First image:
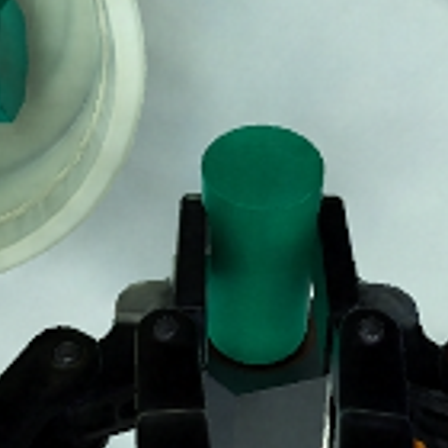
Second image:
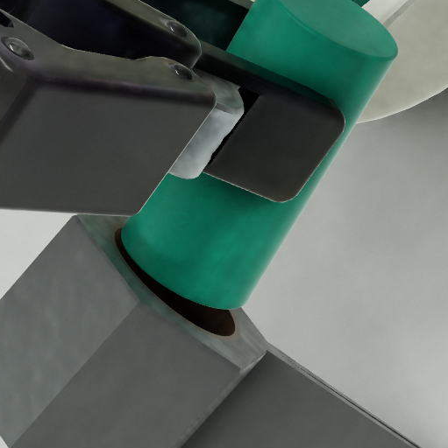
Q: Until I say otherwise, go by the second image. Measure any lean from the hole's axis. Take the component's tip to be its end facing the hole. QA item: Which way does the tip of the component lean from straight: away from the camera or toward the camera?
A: The tip leans 7° away from the camera.
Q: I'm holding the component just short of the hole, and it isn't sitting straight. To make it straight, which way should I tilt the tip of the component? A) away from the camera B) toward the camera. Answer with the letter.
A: B
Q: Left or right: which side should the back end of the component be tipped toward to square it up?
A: Right
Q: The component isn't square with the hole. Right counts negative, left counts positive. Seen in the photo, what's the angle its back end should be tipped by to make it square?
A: -10°
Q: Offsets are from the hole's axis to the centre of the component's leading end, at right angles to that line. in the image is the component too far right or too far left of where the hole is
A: too far left
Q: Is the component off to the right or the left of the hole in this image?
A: The left
